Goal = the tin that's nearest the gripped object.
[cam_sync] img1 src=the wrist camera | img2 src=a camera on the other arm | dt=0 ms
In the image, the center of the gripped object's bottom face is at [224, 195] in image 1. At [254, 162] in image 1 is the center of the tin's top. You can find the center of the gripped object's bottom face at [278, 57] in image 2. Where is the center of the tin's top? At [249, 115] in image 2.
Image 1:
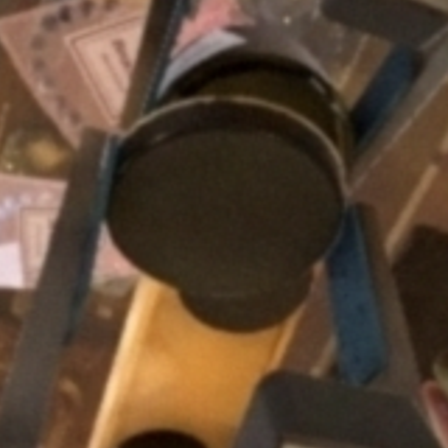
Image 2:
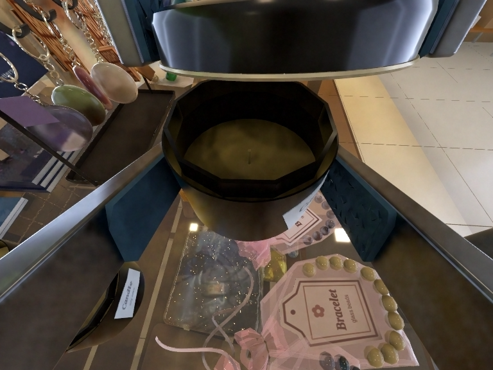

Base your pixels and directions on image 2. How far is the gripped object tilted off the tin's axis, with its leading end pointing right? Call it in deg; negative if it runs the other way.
+3.7
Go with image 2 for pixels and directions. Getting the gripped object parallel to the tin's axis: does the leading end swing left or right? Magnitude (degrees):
Left, 3.7°
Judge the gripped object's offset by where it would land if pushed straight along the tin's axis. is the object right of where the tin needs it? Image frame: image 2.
yes
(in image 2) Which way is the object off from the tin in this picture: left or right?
right
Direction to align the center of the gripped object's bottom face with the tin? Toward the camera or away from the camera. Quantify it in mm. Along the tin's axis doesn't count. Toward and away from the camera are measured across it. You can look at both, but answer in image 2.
Toward, 7 mm
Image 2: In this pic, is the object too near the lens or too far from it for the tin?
Too far
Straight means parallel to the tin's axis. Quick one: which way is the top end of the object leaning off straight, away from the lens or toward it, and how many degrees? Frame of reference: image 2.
Away from the lens, 17.0°
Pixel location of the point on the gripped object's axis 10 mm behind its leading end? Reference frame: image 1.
[224, 221]
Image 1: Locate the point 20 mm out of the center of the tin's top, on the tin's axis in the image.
[261, 190]
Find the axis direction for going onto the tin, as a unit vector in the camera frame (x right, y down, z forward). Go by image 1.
[-0.07, -0.45, 0.89]
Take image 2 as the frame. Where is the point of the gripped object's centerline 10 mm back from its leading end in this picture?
[281, 11]
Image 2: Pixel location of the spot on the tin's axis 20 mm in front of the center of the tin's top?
[251, 49]
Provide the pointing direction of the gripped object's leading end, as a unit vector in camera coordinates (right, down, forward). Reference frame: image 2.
[0.03, 0.77, 0.64]
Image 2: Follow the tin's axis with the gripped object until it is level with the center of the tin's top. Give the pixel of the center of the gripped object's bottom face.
[272, 104]
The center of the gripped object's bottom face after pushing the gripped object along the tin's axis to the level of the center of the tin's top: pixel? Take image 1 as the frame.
[221, 173]
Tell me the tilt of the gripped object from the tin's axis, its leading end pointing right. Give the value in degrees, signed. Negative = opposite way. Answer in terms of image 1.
+6.1
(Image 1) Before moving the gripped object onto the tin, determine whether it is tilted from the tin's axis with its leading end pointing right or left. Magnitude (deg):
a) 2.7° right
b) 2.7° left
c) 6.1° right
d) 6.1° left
c
